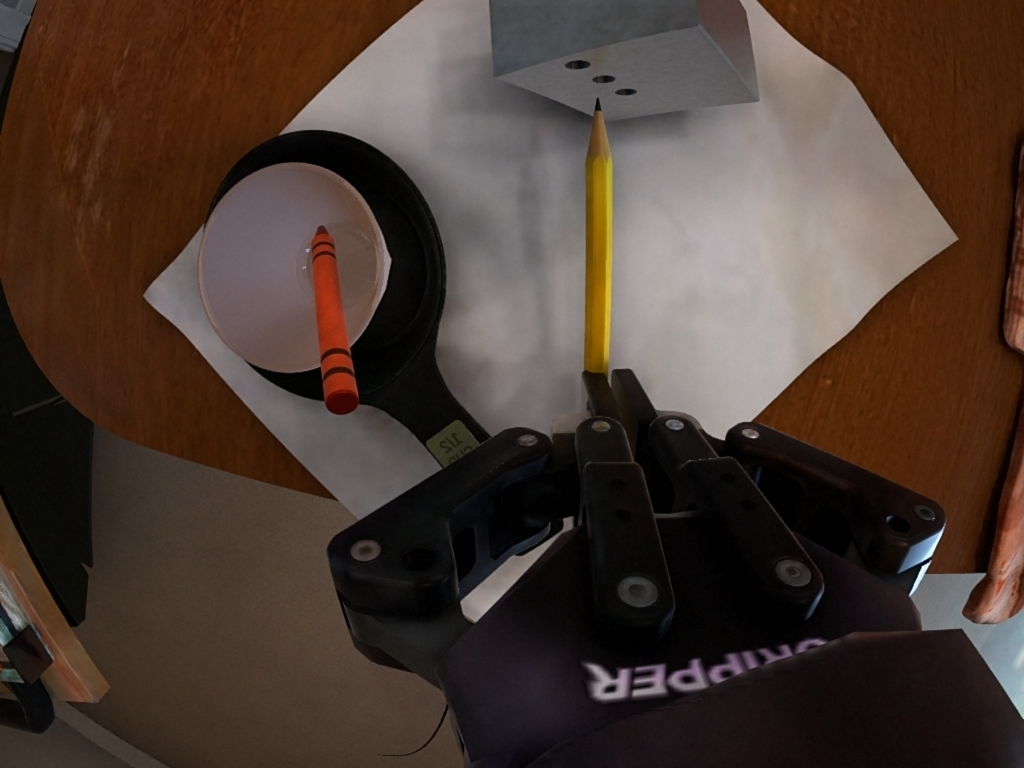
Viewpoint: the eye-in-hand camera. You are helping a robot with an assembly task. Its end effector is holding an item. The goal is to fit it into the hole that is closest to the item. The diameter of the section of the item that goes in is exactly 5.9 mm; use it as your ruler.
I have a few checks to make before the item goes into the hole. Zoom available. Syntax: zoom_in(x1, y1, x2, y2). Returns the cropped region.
zoom_in(530, 30, 690, 190)
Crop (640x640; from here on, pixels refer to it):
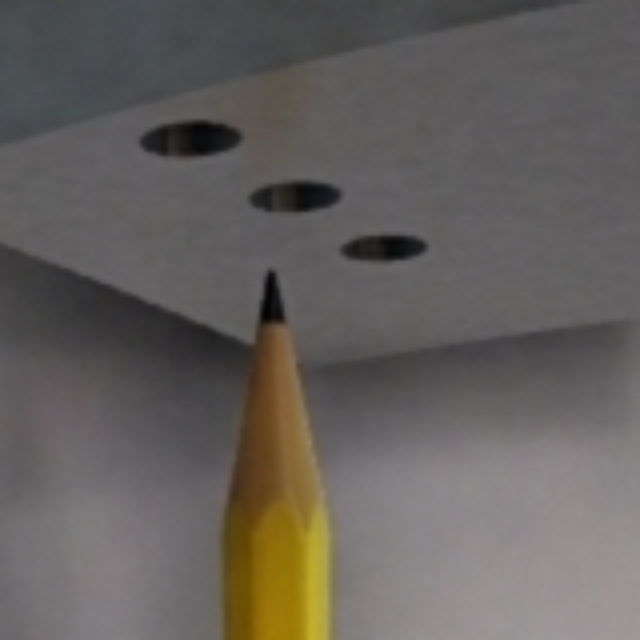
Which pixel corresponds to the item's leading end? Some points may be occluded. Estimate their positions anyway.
(271, 268)
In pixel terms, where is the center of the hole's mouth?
(295, 197)
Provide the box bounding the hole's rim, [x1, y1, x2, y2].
[248, 181, 343, 212]
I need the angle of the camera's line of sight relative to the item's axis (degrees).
79°
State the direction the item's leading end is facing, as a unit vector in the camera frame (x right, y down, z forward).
[-0.02, -0.94, -0.35]
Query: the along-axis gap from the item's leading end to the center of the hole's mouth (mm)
4.6 mm
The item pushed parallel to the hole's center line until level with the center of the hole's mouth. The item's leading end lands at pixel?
(265, 211)
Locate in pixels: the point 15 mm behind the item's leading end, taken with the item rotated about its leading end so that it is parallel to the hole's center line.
(286, 461)
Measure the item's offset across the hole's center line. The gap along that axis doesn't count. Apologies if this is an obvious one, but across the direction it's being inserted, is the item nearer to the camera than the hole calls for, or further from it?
further
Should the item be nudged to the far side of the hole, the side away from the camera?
No
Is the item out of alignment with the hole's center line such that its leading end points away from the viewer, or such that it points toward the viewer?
toward
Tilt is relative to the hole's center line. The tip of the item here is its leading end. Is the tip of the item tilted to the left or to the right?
The tip is tilted to the right.
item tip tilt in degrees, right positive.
4
